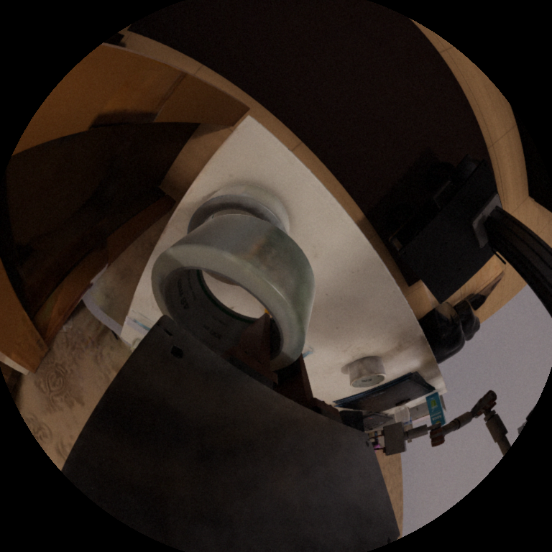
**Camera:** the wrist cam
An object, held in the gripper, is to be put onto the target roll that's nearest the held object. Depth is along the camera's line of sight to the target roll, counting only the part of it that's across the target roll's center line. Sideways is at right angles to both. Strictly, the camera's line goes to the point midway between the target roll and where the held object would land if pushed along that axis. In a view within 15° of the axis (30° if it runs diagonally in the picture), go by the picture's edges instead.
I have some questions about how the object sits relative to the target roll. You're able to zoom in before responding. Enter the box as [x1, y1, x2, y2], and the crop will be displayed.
[130, 120, 390, 380]
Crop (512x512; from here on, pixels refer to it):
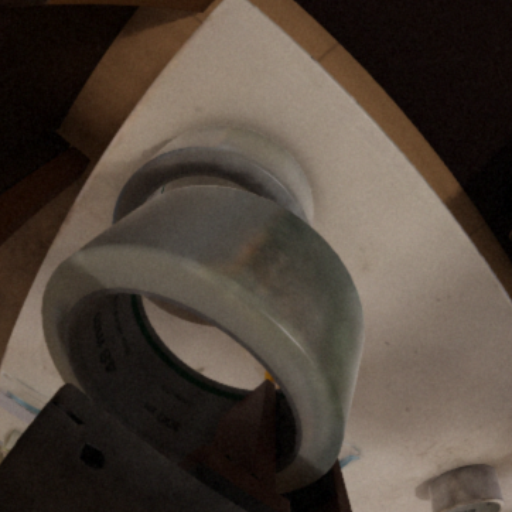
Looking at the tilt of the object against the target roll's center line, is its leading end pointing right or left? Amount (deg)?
Right, 12°
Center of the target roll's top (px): (206, 249)
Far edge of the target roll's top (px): (183, 321)
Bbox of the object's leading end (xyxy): [114, 183, 364, 410]
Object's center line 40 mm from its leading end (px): (179, 389)
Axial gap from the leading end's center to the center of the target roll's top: 48.7 mm
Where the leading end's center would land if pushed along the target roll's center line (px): (245, 252)
